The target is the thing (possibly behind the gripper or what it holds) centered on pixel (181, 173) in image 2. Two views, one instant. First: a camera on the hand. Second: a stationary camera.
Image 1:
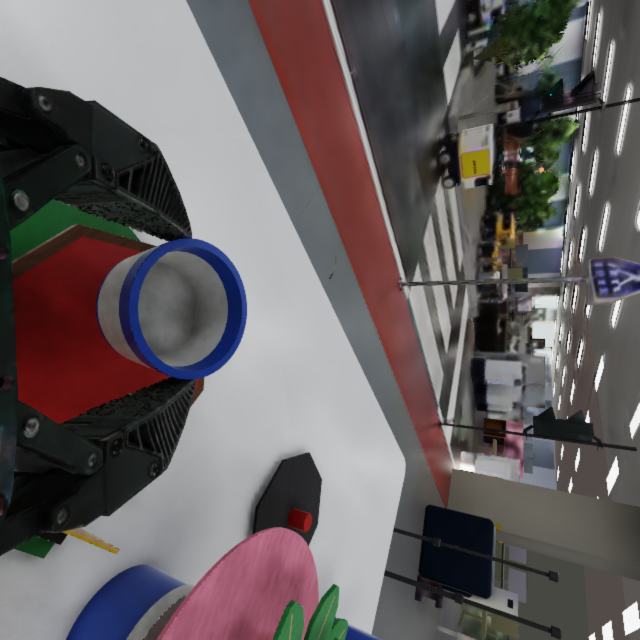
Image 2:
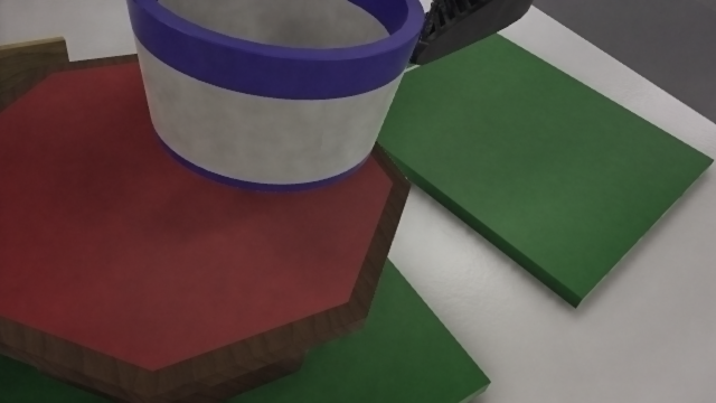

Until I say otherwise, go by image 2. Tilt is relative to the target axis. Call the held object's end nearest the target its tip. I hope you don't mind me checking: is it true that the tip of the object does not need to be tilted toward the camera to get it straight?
Yes
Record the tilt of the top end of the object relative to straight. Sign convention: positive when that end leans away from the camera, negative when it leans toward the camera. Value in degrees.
4°
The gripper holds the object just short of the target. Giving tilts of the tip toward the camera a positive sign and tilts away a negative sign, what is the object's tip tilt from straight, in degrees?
+4°
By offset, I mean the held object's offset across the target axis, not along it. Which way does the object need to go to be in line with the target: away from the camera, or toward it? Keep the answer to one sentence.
It needs to go away from the camera.
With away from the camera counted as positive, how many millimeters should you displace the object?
9.6 mm
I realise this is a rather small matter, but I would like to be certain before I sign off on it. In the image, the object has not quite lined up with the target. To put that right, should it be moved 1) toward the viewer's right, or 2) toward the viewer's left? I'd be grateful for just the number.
2
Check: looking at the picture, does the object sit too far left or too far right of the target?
Too far right
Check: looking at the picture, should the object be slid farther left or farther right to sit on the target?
Farther left
